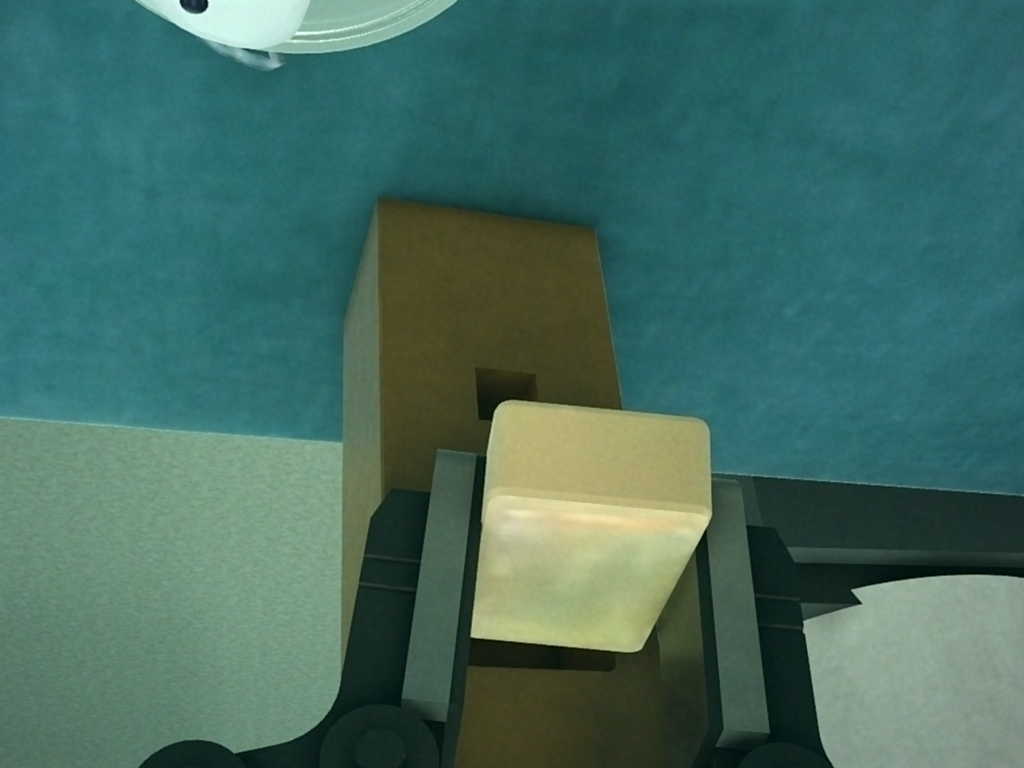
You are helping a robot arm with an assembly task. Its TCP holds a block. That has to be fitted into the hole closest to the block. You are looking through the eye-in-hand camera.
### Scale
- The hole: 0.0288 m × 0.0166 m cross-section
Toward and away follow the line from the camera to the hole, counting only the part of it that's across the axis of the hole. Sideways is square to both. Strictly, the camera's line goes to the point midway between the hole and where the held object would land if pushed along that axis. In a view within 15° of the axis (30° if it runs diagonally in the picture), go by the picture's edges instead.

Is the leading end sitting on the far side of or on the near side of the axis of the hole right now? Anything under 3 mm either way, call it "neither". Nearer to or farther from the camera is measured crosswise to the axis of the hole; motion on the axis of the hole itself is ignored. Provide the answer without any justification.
Near side
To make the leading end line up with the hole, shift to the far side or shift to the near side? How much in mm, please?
7 mm to the far side
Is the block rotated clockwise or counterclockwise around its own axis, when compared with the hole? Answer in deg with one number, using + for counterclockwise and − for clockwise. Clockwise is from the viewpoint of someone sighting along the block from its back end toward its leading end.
-8
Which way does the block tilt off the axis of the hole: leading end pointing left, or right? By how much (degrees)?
7 degrees right
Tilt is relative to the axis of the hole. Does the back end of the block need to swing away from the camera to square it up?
Yes
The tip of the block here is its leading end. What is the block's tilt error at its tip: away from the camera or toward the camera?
The tip is off by 7° away from the camera.
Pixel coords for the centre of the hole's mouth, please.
[527, 620]
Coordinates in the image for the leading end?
[550, 605]
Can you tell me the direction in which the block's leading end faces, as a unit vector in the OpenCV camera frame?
[-0.10, 0.57, 0.82]
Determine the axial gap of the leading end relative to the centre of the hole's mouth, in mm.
20
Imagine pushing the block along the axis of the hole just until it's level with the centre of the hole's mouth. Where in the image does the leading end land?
[513, 660]
